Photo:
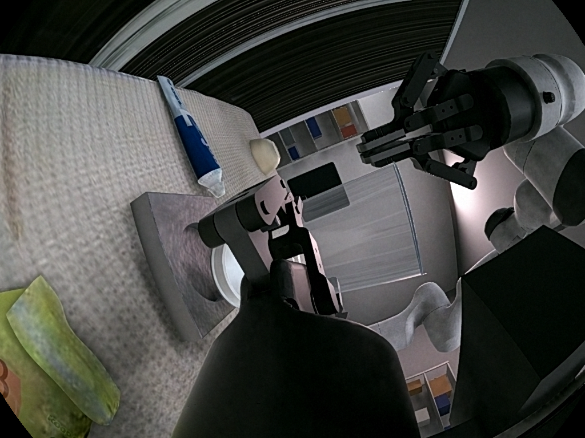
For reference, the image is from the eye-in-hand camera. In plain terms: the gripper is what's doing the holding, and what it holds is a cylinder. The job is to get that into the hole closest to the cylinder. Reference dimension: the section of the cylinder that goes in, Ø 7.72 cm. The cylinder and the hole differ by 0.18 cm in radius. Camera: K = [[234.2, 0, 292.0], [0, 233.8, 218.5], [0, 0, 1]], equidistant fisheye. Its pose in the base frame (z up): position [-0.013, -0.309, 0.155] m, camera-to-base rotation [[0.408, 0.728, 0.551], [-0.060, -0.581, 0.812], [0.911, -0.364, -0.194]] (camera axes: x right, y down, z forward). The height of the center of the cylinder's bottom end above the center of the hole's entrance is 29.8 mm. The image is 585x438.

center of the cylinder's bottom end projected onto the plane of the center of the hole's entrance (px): (216, 276)

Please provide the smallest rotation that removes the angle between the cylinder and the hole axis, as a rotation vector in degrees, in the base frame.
[-15, 6, 0]

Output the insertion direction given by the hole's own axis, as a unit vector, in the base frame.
[0.00, 0.00, -1.00]

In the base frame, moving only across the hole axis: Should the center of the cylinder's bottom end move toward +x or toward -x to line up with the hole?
-x
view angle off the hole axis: 56.0°
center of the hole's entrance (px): (208, 261)
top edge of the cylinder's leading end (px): (229, 228)

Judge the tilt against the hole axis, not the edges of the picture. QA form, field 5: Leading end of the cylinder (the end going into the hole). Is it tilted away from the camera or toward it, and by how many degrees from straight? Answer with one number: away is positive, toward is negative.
15.3°

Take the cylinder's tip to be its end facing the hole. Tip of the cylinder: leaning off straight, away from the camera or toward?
Away
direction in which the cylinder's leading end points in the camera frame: [-0.85, 0.28, 0.45]
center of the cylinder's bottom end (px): (241, 267)

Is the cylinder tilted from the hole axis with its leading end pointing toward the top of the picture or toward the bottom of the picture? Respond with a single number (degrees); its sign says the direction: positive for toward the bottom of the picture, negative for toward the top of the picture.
-4.4

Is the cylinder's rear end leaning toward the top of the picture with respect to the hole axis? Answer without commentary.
no
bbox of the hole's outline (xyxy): [179, 222, 232, 301]
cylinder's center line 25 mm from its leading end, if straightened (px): (264, 259)

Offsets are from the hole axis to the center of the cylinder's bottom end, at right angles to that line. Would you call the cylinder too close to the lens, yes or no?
No
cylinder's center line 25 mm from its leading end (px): (262, 263)
